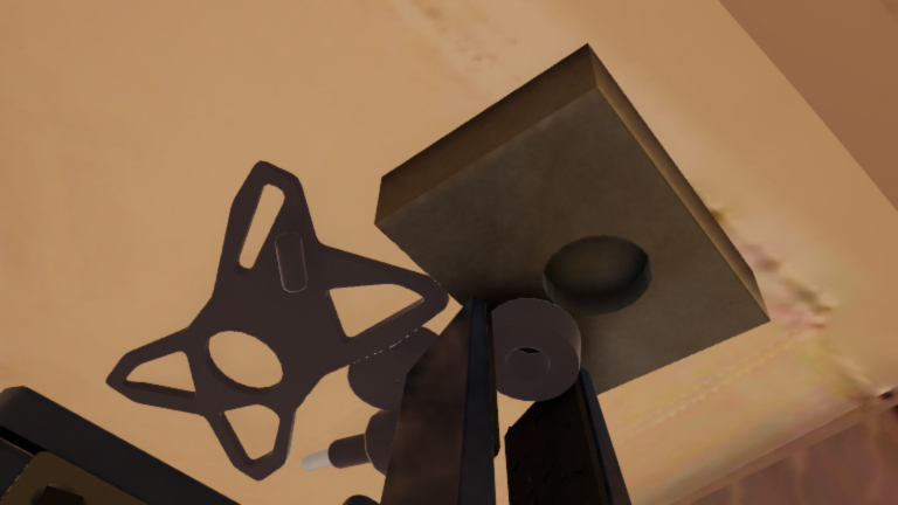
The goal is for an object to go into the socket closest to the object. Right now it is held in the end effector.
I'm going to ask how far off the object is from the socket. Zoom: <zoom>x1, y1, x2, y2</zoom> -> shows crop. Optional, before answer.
<zoom>290, 130, 660, 500</zoom>
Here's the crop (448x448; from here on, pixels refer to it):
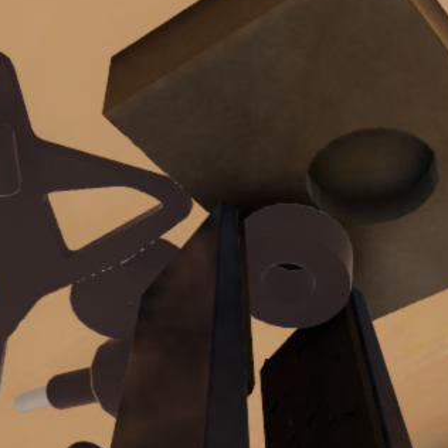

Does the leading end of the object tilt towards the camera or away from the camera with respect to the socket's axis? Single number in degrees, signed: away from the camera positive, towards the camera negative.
8

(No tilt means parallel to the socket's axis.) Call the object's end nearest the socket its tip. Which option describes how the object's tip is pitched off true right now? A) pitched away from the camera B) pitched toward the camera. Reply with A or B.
A

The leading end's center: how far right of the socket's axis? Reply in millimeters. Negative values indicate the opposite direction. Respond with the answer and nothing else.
-16.2

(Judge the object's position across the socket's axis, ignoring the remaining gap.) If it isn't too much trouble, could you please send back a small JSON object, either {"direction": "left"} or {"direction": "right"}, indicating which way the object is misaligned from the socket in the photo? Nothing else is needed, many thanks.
{"direction": "left"}

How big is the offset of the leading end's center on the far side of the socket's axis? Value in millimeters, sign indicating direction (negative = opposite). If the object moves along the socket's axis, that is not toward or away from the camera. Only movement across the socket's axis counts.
13.6

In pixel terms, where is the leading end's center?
(292, 249)

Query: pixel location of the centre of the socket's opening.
(372, 178)

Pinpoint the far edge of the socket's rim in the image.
(375, 223)

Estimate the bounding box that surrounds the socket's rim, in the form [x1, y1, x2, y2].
[305, 127, 439, 224]

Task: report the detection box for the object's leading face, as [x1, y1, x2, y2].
[232, 202, 352, 293]

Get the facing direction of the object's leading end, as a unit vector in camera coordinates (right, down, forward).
[0.16, -0.57, 0.81]

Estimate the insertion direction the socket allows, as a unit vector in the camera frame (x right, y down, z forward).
[0.03, -0.66, 0.75]

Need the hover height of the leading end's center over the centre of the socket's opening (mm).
3.4

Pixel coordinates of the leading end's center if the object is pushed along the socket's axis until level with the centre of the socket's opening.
(291, 236)
